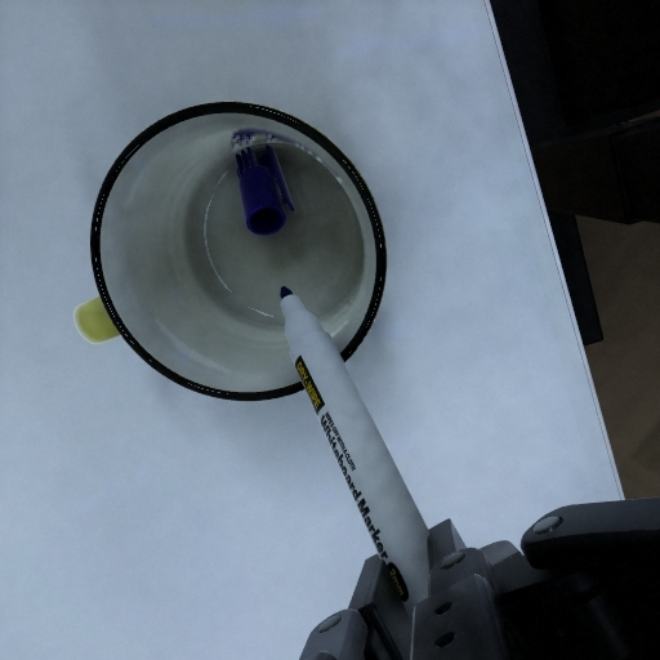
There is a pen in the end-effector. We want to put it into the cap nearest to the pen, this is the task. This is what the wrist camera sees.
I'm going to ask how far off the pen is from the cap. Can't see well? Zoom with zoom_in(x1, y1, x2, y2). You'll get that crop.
zoom_in(150, 190, 350, 390)
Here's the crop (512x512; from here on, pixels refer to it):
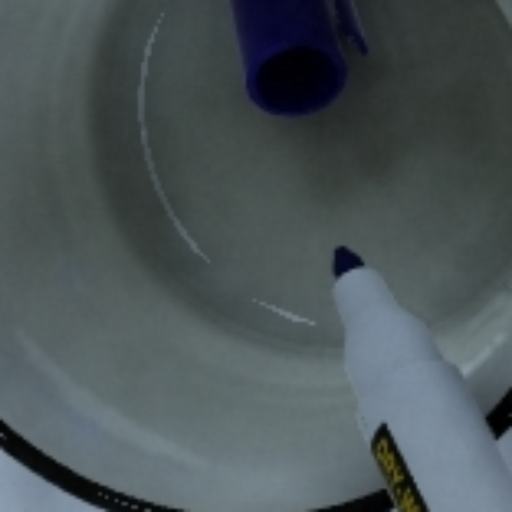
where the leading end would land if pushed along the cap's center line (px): [299, 89]
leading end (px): [339, 248]
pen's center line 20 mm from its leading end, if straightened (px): [367, 360]
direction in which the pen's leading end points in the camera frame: [-0.37, -0.73, 0.57]
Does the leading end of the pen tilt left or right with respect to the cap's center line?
left
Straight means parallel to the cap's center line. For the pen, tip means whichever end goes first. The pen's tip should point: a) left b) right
b
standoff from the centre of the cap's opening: 33 mm
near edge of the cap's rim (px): [289, 48]
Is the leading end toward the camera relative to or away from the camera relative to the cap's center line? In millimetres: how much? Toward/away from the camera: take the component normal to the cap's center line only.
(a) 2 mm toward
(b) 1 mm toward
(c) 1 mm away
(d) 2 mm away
d
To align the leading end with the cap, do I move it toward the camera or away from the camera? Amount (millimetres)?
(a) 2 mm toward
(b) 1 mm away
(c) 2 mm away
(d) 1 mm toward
a
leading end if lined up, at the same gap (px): [337, 240]
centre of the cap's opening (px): [297, 80]
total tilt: 9°
